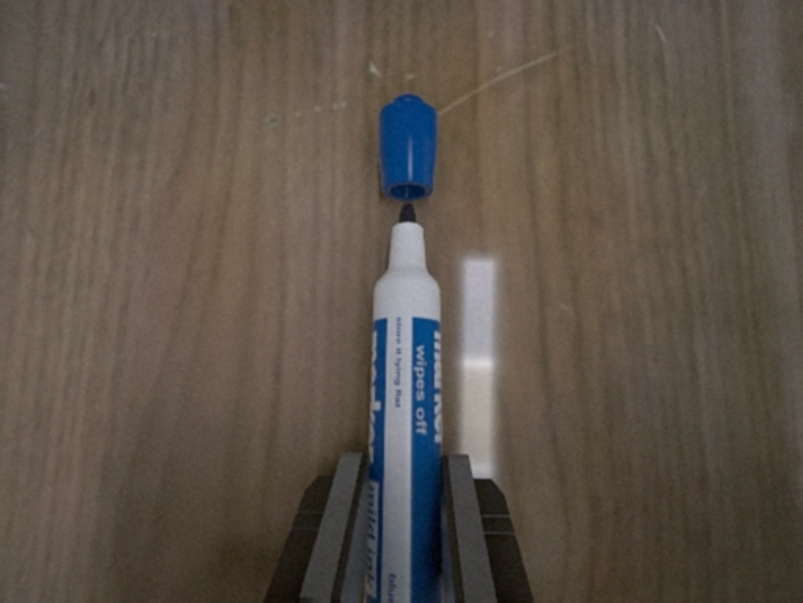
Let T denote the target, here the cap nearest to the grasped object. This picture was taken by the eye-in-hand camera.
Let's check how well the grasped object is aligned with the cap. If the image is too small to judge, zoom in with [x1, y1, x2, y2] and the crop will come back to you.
[300, 160, 480, 340]
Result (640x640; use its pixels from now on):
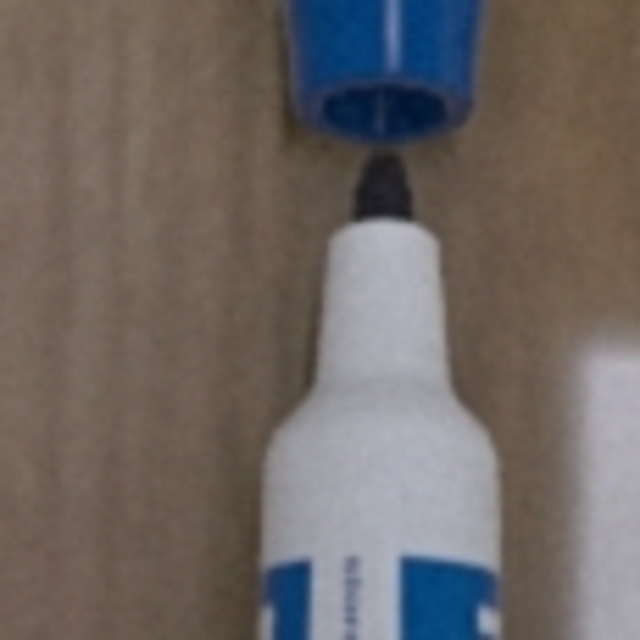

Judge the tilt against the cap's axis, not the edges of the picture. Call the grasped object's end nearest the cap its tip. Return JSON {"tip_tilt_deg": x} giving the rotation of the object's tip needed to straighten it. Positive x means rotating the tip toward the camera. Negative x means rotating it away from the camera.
{"tip_tilt_deg": 7}

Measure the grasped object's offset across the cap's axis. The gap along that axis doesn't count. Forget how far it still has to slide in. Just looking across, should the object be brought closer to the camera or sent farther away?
farther away
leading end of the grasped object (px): (377, 147)
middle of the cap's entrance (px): (383, 112)
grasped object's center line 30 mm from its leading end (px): (373, 500)
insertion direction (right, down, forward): [0.01, -0.99, 0.12]
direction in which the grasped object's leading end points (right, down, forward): [0.01, -0.97, 0.24]
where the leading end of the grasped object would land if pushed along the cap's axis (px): (378, 104)
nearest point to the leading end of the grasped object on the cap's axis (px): (383, 155)
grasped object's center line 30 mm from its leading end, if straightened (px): (375, 508)
